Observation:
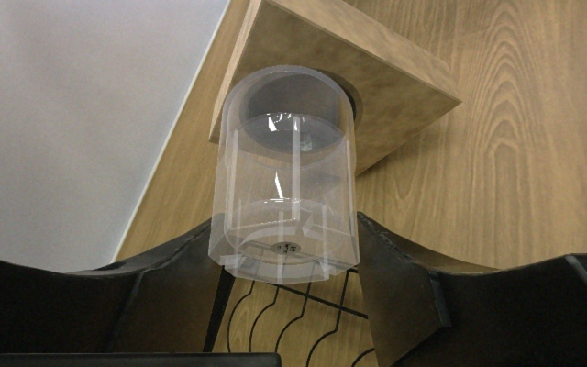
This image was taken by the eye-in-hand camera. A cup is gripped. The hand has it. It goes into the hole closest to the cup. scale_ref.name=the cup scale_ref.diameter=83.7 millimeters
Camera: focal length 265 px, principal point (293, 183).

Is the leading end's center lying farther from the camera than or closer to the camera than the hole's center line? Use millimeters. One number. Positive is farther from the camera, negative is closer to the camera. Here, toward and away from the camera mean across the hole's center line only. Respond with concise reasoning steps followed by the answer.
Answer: Leading end at (287, 127), hole at (300, 119)
Gap along the axis ≈ 28.7 mm
Pushed straight in, it lands at (287, 95)
Its miss has a component of 24.2 px closer to the camera
Scale that way ≈ 0.97 px/mm
Offset = 24.2 / 0.97 = 24.9 mm
=> -24.9

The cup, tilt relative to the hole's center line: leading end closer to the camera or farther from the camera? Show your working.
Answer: If it were straight, the cup would be seen about 50° from end-on
It's seen about 39° from end-on
Its back end leans 50 - 39 = 11° closer to the camera, so its leading end points farther from the camera
=> Farther
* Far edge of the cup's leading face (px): (289, 170)
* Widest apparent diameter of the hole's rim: 110 px
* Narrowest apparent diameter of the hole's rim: 77 px
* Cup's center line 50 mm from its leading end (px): (287, 188)
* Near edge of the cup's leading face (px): (285, 64)
